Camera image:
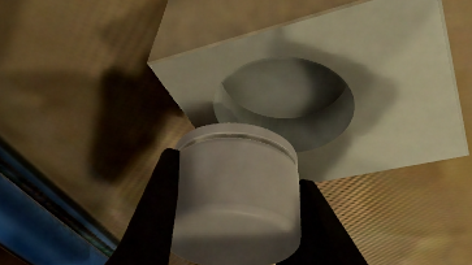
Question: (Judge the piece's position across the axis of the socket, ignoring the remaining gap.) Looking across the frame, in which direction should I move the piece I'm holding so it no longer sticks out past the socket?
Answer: To the right.
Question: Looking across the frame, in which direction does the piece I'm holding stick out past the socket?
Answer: To the left.
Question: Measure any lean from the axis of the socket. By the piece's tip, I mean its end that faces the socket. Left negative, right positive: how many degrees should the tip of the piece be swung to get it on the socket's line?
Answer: 2°
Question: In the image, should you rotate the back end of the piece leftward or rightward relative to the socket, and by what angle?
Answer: Leftward, 2°
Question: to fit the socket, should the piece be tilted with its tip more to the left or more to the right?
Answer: right
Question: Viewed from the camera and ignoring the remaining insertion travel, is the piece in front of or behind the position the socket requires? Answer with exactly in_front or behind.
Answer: behind
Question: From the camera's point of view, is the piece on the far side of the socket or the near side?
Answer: The far side
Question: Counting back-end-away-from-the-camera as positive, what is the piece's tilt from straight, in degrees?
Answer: 5 degrees
